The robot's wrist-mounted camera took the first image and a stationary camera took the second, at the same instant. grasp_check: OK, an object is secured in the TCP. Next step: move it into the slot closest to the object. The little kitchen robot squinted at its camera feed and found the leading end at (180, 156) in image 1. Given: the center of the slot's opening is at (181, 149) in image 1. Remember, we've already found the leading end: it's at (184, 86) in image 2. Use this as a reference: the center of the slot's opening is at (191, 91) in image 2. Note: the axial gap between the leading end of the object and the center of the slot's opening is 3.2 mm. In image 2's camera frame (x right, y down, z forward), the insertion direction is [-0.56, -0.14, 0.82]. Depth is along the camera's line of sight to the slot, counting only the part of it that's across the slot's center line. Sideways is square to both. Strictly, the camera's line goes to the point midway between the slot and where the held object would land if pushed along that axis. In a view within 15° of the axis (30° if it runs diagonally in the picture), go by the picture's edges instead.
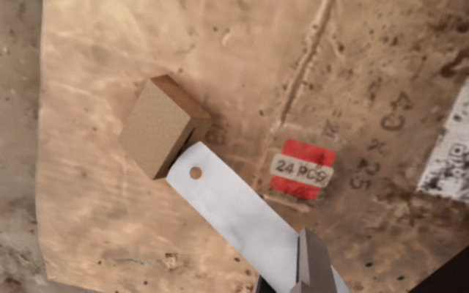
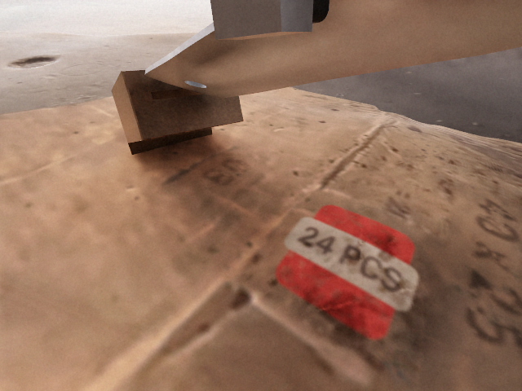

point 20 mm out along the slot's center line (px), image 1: (202, 169)
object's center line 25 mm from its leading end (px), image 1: (207, 183)
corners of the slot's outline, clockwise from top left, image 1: (193, 127), (196, 127), (170, 168), (167, 169)
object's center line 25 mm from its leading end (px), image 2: (207, 79)
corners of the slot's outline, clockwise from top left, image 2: (150, 91), (224, 84), (225, 91), (152, 99)
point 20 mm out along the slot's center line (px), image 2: (208, 81)
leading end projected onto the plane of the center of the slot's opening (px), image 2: (182, 88)
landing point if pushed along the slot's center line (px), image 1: (177, 153)
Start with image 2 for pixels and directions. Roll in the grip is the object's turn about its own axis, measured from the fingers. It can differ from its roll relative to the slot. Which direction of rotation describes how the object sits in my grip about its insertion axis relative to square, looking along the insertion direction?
Clockwise
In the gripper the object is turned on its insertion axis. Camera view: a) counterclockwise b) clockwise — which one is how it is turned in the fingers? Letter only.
b
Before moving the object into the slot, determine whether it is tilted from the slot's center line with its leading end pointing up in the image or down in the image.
up
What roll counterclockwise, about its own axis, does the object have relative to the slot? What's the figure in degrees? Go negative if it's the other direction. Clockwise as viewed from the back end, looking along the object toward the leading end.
-21
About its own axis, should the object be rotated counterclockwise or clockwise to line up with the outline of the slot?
counterclockwise
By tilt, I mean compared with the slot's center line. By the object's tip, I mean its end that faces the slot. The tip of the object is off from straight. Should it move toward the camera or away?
toward
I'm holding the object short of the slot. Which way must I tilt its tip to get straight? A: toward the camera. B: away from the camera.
A
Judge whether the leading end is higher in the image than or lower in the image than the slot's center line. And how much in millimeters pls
2.9 mm higher
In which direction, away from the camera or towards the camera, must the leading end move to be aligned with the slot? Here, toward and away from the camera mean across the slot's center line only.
away
